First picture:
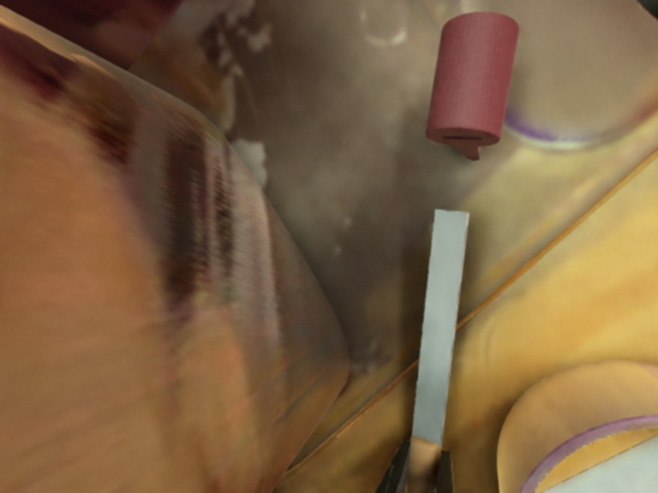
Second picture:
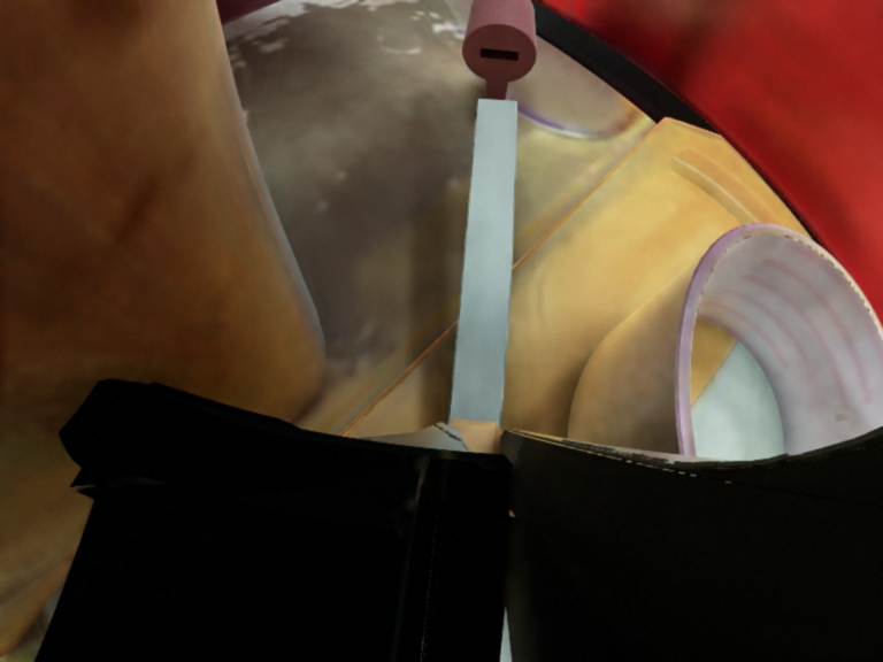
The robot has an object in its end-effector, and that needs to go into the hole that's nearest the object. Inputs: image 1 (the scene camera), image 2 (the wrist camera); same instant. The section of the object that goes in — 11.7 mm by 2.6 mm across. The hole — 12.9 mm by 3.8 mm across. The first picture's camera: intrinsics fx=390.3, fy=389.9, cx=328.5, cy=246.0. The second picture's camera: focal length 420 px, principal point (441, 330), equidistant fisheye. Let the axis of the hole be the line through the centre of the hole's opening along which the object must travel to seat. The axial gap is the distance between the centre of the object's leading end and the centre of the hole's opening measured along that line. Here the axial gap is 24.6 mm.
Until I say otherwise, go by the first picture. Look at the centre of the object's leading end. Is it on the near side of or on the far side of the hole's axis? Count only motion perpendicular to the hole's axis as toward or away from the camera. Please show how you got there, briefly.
The first picture: leading end at (451, 210), hole at (461, 138)
The second picture: leading end at (497, 101), hole at (499, 54)
Let g be the gap along the axis, d the offset away from the first picture's camera, and s the offset to the right in the first picture
s ≈ 0.8 mm
In the first picture it looks 24.3 mm out along the axis: 0.97 g + 0.25 d = 24.3
In the second picture it looks 14.5 mm out along the axis: 0.51 g + 0.85 d + 0.15 s = 14.5
Solving: g = 24.5 mm, d = 2.2 mm
=> far side
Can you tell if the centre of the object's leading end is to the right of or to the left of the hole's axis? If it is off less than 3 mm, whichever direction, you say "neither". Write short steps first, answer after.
Leading end at (451, 210), hole at (461, 138)
Gap along the axis ≈ 24.6 mm
Pushed straight in, it lands at (463, 139)
Its miss has a component of 2.5 px right
Scale that way ≈ 3.05 px/mm
Offset = 2.5 / 3.05 = 0.8 mm
=> neither
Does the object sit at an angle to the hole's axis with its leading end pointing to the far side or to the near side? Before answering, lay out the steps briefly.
If it were straight, the object would be seen about 85° from end-on
It's seen about 94° from end-on
Its rear end leans 94 - 85 = 9° to the far side, so its leading end points to the near side
=> near side
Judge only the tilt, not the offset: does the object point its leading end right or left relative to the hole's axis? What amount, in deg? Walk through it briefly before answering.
Leading end at (451, 210)
50 mm back along its center line: (436, 344)
If it were straight, that would be at (428, 350)
The difference has a component of 7.3 px right
At about 2.88 px/mm, that's 7.3 / 2.88 = 2.5 mm
Its rear end leans asin(2.5 / 50) = 3° that way, so its leading end points left
=> left, 3 degrees
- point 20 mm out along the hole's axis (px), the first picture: (451, 196)
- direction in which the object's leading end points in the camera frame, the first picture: [0.06, -0.98, -0.19]
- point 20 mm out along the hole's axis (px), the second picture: (496, 87)
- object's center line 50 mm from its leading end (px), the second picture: (487, 255)
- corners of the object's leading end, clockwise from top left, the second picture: (477, 97), (517, 100), (516, 106), (477, 103)
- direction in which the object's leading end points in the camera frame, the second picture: [0.10, -0.97, 0.20]
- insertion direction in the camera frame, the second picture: [0.13, -0.93, 0.35]
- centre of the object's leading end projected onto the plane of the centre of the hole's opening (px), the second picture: (500, 59)
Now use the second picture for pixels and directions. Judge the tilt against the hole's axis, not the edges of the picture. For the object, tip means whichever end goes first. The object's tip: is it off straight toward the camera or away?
Toward, by 9°.
